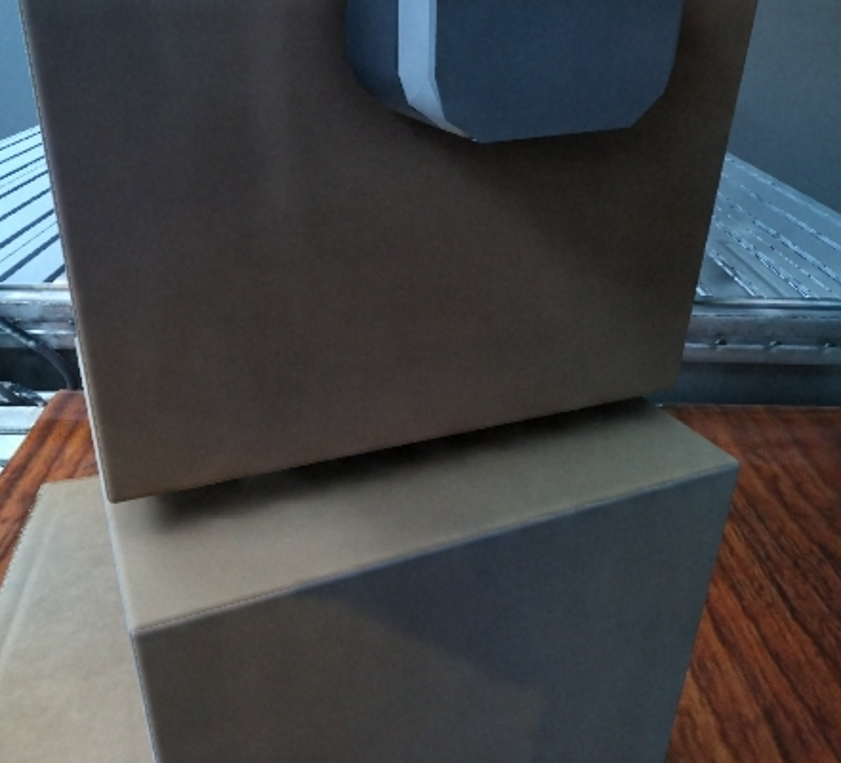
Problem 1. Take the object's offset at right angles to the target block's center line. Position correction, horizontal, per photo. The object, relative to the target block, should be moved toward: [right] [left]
Right
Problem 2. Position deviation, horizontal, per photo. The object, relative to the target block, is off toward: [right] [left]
Left
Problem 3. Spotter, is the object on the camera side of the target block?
No
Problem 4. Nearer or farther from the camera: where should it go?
nearer
